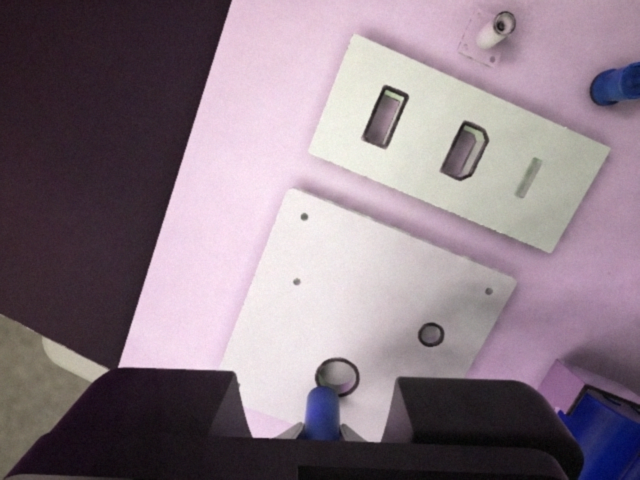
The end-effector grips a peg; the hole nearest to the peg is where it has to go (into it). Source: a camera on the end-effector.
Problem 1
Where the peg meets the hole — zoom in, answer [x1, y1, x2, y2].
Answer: [250, 330, 400, 480]
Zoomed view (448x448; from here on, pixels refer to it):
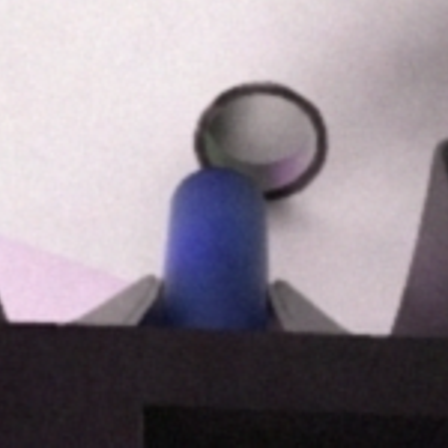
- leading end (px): [218, 209]
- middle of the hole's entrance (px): [260, 144]
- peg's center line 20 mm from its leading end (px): [215, 294]
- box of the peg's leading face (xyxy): [169, 164, 267, 254]
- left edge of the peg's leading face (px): [169, 210]
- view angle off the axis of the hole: 34.3°
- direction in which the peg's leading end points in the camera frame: [0.03, -0.16, 0.99]
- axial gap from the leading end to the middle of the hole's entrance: 2 mm
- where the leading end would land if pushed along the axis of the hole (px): [218, 202]
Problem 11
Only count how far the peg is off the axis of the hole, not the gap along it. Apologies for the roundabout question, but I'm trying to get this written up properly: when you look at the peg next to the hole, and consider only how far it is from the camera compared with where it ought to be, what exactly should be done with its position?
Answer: Move it closer to the camera
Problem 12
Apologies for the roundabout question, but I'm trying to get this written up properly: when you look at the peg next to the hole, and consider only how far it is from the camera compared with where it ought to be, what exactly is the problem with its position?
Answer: It's too far from the camera
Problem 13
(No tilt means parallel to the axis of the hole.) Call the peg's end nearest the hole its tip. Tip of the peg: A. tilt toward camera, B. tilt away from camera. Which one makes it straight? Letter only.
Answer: A
